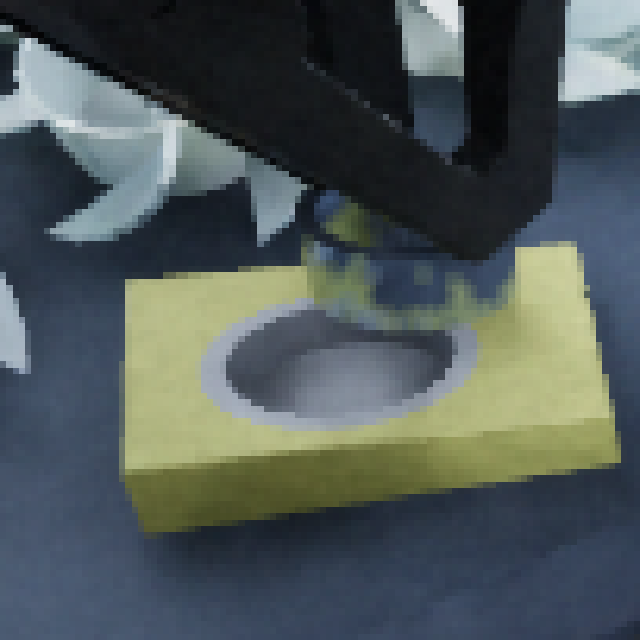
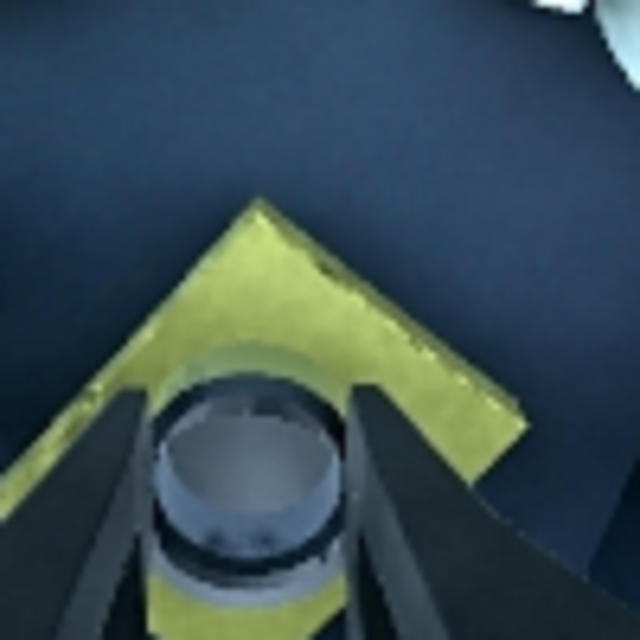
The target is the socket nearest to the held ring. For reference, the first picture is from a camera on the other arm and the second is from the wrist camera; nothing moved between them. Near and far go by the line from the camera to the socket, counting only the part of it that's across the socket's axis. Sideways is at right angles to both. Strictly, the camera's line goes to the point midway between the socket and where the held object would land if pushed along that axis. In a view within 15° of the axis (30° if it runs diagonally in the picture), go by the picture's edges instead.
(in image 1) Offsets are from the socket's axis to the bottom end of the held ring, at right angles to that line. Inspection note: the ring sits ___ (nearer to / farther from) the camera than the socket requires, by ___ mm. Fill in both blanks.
Farther from, 6.2 mm
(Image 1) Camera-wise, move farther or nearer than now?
Nearer
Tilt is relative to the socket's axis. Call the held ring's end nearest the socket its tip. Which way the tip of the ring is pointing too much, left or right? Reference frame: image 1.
It points too much to the left.
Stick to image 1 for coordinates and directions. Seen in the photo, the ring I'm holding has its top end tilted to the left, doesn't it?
No
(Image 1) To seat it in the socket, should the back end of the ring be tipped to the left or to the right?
left
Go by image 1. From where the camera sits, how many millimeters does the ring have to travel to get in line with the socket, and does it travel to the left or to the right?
10.2 mm, to the left
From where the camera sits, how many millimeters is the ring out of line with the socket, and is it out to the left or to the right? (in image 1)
10.2 mm, to the right
